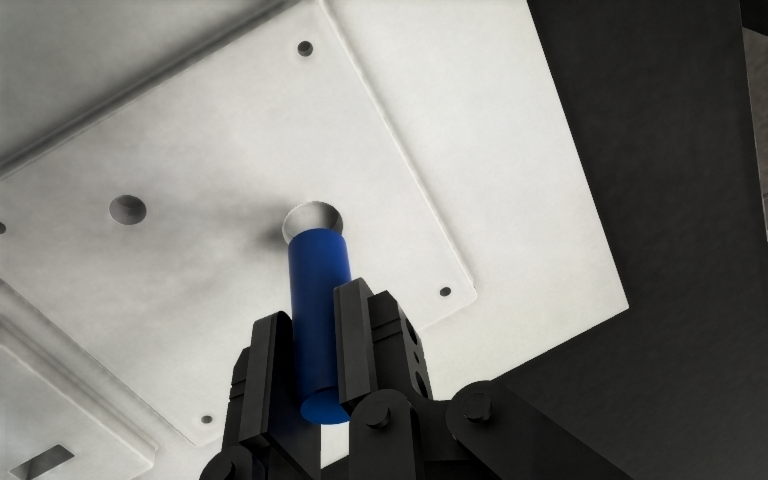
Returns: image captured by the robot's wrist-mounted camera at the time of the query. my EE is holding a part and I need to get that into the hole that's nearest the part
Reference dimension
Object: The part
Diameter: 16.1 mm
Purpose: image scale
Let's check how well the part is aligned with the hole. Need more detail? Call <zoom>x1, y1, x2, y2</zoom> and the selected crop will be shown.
<zoom>180, 120, 510, 450</zoom>
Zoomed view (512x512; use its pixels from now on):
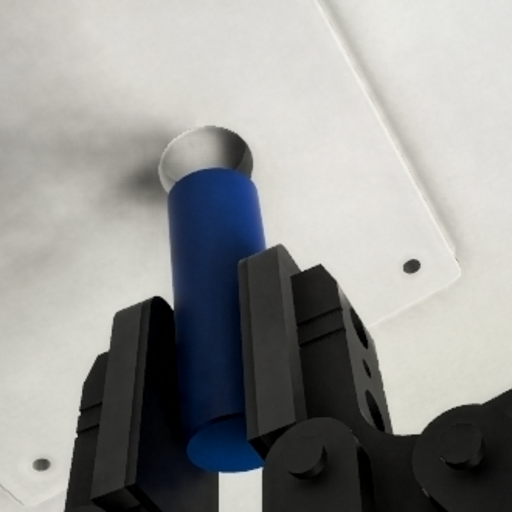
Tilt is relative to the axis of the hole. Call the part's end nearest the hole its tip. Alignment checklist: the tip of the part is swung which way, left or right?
right
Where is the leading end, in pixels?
[212, 198]
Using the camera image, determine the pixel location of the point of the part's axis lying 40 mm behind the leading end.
[233, 391]
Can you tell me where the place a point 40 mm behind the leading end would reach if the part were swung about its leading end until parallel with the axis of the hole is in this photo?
[251, 348]
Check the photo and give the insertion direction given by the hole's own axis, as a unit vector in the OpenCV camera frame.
[-0.22, -0.53, 0.82]
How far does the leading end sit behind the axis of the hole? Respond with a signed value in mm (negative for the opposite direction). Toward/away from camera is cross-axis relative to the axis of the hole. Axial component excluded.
0.4
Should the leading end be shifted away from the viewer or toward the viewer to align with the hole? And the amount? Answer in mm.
Toward, 0.4 mm
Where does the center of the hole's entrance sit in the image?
[206, 167]
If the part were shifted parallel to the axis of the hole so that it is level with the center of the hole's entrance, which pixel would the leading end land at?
[205, 169]
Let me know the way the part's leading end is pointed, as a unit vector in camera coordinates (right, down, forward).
[-0.15, -0.71, 0.69]
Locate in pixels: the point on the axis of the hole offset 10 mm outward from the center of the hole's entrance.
[213, 197]
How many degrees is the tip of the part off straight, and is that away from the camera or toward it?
12°, toward the camera
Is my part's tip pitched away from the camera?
No.
